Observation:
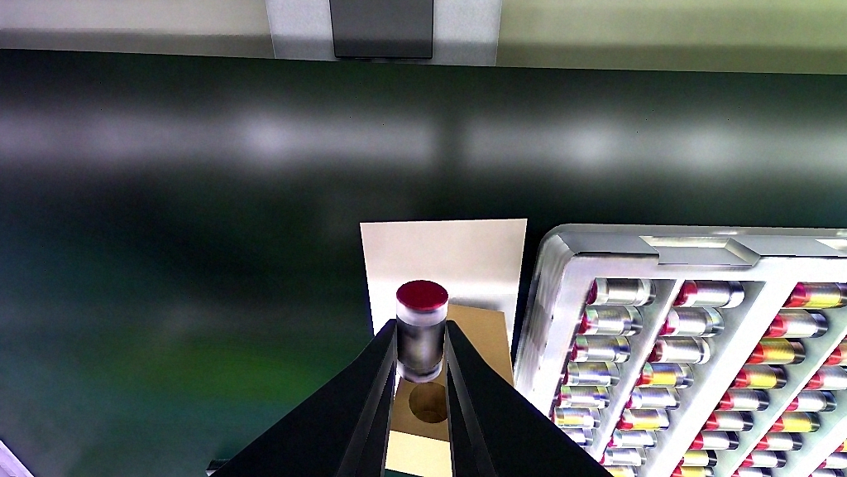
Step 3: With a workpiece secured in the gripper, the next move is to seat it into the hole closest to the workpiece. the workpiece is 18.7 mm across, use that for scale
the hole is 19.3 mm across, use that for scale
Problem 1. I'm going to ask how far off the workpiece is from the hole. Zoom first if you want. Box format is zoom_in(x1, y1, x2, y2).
zoom_in(310, 230, 500, 420)
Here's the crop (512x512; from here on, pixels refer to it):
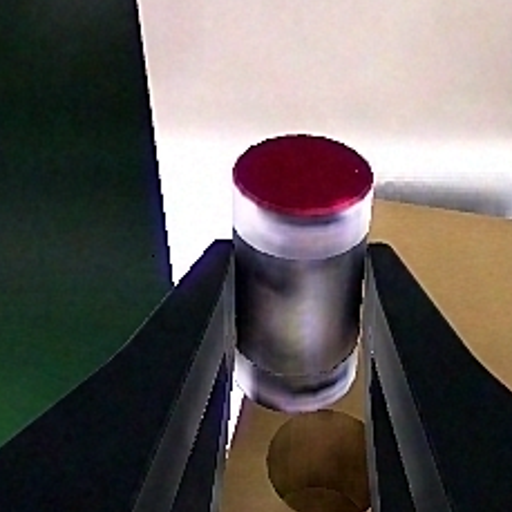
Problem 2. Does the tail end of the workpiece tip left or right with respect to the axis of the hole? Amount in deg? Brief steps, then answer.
Leading end at [293, 363]
30 mm back along its center line: [302, 193]
If it were straight, that would be at [305, 199]
The difference has a component of 4.4 px left
At about 7.5 px/mm, that's 4.4 / 7.5 = 0.6 mm
Its tail end leans asin(0.6 / 30) = 1° that way, so its leading end points right
So: 1 deg left
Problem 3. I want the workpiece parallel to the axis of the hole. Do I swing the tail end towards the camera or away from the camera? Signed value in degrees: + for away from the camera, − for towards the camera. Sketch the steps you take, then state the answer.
If it were straight, the workpiece would be seen about 42° from end-on
It's seen about 44° from end-on
Its tail end leans 44 - 42 = 2° away from the camera, so its leading end points towards the camera
So: -2
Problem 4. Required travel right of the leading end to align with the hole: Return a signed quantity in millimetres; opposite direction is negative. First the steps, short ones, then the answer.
Leading end at [293, 363], hole at [327, 461]
Gap along the axis ≈ 21.2 mm
Pushed straight in, it lands at [285, 458]
Its miss has a component of 41.6 px left
Scale that way ≈ 6.27 px/mm
Offset = 41.6 / 6.27 = 6.6 mm
So: 6.6
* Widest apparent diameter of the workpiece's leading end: 127 px
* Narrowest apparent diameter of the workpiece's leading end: 98 px
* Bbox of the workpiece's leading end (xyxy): [229, 317, 356, 416]
